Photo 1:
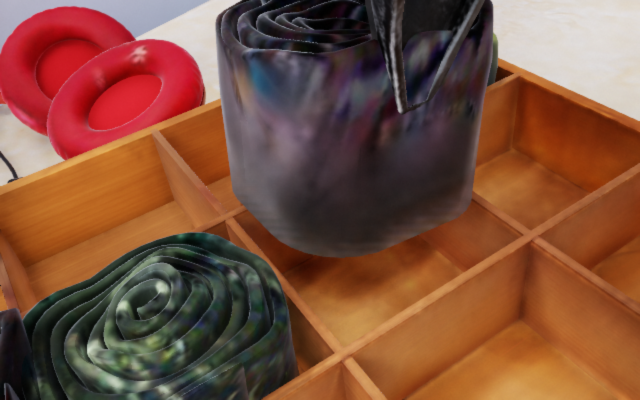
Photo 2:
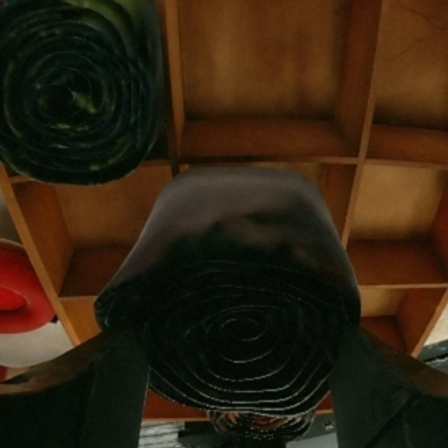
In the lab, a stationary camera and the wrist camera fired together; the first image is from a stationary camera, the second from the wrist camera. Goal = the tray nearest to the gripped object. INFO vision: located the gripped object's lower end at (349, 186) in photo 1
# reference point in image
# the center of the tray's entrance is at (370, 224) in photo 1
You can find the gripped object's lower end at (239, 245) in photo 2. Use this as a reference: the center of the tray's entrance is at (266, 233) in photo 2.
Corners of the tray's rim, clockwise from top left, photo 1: (230, 216), (388, 139), (526, 234), (344, 347)
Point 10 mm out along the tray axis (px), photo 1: (369, 205)
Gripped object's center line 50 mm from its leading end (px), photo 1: (348, 63)
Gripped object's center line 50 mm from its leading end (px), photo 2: (237, 315)
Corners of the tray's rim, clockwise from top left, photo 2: (178, 164), (357, 162), (331, 286), (193, 292)
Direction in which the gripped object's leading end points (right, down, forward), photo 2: [0.01, -0.64, 0.77]
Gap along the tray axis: 9.9 mm
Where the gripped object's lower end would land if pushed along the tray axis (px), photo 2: (238, 232)
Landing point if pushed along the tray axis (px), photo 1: (351, 205)

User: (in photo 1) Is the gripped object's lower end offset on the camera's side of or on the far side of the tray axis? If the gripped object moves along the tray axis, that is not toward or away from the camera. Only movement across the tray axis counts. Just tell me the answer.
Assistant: Far side

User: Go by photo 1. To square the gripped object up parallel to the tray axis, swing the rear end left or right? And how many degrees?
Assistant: Left, 4 degrees

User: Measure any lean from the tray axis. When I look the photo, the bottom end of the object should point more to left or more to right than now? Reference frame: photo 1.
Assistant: right

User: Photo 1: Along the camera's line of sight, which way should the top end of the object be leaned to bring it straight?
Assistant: Toward the camera

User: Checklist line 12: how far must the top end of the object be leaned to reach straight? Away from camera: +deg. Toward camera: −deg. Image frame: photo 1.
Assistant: -7°
